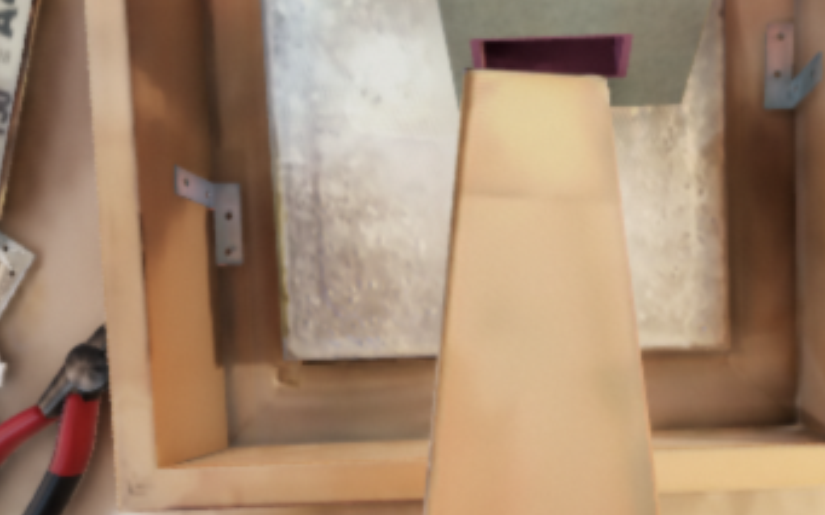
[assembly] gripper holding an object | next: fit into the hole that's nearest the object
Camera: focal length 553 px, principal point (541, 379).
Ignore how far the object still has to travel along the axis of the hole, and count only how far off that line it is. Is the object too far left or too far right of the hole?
left
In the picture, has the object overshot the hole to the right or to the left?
It has overshot to the left.
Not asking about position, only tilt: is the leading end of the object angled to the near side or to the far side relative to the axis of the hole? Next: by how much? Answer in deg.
far side, 15 degrees
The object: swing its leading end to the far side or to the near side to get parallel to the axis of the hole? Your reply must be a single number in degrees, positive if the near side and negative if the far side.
+15
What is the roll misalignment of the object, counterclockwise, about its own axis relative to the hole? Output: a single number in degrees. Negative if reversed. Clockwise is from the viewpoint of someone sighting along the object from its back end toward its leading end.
-5
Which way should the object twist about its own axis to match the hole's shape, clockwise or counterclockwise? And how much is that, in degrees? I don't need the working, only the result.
counterclockwise, 5 degrees
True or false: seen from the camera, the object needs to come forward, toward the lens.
True
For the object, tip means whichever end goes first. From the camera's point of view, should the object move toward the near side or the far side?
Toward the near side.
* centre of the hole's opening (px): (551, 59)
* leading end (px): (534, 91)
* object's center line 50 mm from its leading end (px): (537, 188)
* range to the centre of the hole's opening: 22.0 cm
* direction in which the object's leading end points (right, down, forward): [-0.03, -0.84, 0.54]
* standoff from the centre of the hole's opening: 12.2 mm
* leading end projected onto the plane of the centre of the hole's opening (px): (533, 64)
